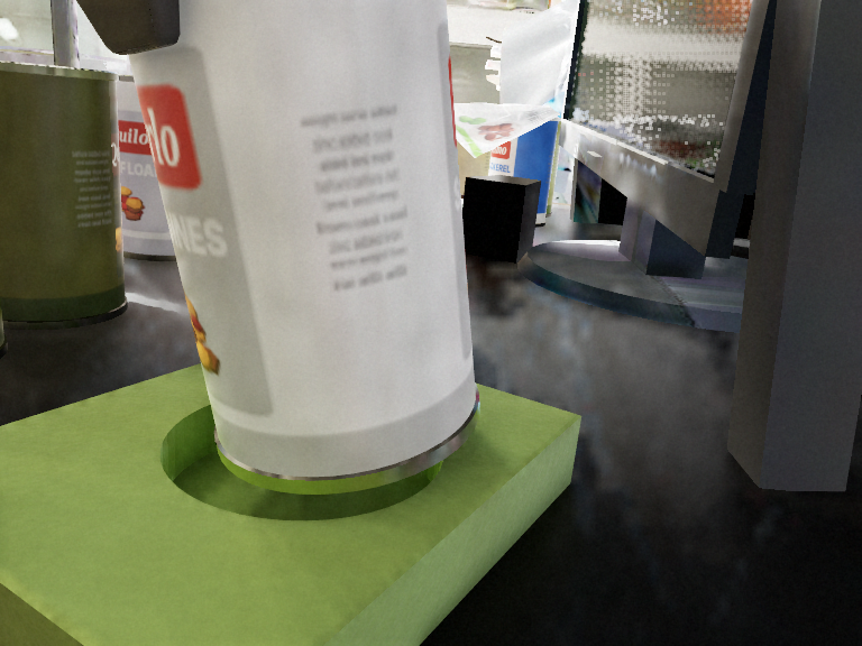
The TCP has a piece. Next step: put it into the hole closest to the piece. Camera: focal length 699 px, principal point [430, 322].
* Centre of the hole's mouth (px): [307, 442]
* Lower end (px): [350, 415]
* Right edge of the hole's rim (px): [442, 446]
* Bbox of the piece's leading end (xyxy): [218, 359, 480, 494]
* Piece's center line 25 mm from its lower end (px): [332, 301]
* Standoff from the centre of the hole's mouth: 0.005 m
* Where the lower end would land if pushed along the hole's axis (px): [348, 439]
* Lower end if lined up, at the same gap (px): [308, 418]
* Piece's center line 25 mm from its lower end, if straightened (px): [357, 298]
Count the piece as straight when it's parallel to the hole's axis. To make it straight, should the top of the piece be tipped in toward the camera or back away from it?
It should be tipped 4 degrees back away from the camera.
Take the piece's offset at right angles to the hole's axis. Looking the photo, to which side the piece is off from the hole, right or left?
Right
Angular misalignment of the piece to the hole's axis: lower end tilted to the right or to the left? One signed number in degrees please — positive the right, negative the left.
11
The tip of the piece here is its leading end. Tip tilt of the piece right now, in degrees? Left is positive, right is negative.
-11°
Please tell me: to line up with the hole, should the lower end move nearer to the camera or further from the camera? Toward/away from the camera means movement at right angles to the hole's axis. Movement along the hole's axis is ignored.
Nearer
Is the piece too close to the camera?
No.
